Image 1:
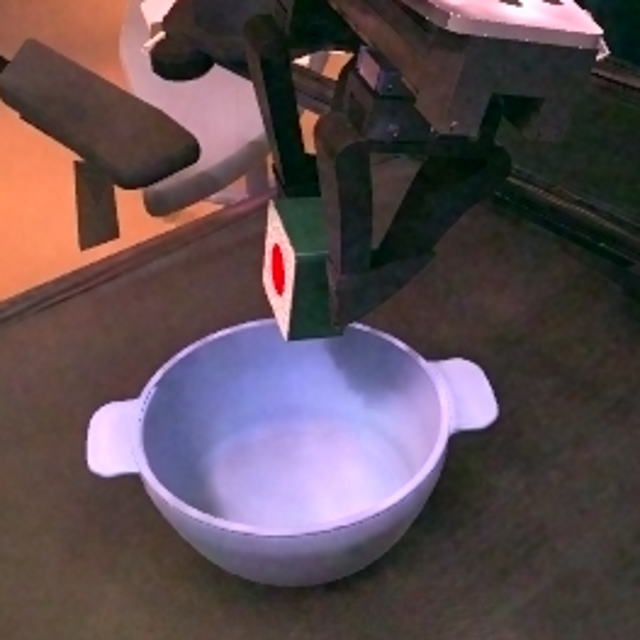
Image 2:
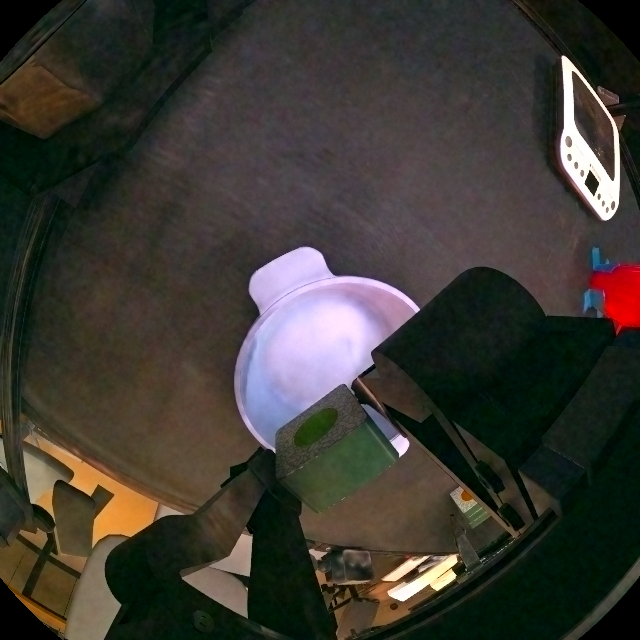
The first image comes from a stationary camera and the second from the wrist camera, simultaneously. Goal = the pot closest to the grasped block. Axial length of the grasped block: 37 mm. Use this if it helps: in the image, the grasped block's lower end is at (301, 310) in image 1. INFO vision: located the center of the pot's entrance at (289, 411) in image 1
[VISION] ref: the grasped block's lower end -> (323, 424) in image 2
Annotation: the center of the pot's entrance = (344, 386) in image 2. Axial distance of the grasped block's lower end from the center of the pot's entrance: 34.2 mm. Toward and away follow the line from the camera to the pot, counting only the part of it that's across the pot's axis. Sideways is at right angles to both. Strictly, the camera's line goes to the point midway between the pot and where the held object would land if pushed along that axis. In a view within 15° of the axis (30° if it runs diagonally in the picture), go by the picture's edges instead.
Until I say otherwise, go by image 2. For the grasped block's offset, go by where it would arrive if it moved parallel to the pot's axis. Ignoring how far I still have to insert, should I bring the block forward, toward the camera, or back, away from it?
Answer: I should bring it back.
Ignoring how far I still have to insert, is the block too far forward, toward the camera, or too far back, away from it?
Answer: It's too far forward.
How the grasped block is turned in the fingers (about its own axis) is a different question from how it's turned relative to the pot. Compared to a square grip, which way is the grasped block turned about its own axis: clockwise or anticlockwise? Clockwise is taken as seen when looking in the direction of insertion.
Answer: clockwise
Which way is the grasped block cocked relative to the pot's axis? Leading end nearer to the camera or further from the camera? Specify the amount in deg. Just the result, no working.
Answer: further, 9.2°
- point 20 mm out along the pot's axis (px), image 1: (285, 371)
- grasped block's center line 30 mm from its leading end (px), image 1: (310, 241)
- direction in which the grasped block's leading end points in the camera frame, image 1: [-0.10, 0.70, 0.70]
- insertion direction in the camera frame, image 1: [0.06, 0.73, 0.68]
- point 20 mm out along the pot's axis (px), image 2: (354, 405)
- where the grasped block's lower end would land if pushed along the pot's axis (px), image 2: (311, 388)
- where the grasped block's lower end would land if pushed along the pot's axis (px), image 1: (307, 381)
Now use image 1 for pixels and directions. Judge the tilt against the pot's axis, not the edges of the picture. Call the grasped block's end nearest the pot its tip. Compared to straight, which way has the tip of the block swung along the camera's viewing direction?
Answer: Away from the camera
